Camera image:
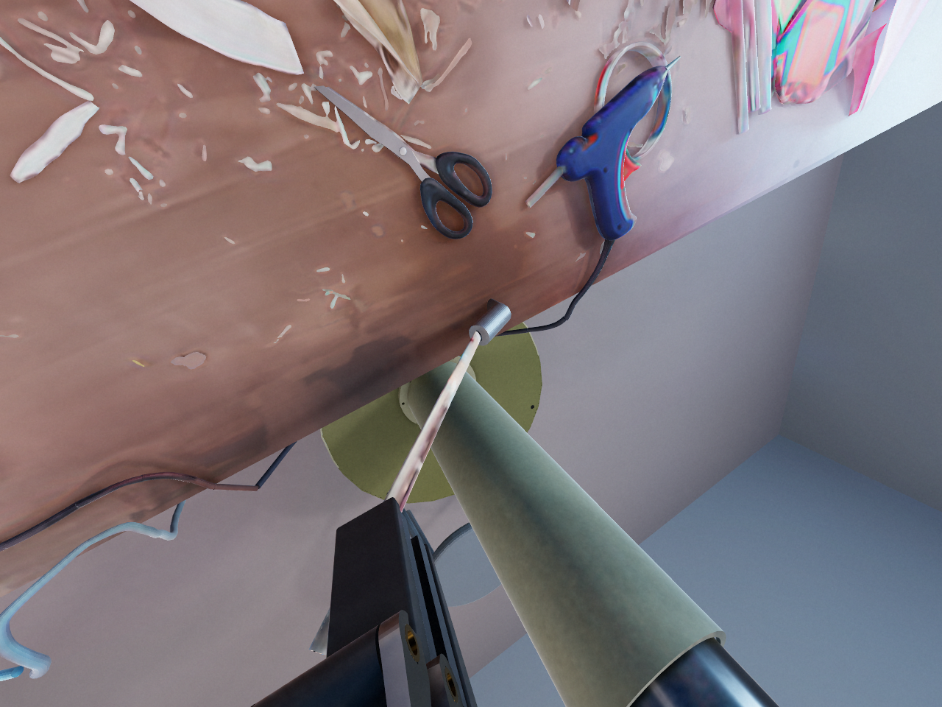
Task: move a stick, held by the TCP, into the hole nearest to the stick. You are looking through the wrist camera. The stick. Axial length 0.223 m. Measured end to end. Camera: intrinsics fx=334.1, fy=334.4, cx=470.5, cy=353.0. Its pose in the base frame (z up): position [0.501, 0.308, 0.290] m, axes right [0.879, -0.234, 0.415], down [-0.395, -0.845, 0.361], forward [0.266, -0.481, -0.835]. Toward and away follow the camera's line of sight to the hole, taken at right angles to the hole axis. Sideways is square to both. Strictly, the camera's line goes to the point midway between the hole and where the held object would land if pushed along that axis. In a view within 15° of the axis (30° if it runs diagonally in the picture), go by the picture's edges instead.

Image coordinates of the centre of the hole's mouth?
(479, 335)
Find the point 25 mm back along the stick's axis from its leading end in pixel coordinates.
(471, 348)
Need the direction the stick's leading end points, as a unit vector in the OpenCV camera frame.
[0.23, -0.48, 0.85]
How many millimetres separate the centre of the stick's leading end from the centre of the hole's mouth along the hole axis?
2.9 mm
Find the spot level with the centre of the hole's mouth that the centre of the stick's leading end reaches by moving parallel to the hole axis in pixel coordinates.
(479, 333)
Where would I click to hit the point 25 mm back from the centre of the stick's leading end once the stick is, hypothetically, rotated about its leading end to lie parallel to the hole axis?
(463, 350)
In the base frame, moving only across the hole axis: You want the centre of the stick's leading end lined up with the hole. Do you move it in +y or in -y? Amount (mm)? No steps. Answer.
2.2 mm -y
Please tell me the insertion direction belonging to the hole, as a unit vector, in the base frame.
[0.83, 0.00, -0.56]
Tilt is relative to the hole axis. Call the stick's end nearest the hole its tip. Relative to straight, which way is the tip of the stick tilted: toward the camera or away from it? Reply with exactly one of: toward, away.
away
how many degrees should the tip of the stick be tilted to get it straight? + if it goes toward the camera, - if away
+15.9°
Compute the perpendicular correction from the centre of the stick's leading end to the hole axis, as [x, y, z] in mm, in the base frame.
[-0.7, -2.2, -1.0]
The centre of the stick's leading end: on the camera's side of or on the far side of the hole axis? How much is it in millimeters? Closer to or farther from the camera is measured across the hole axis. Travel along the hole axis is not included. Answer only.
2.3 mm to the camera's side
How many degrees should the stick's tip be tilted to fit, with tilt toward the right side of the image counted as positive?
8.9°
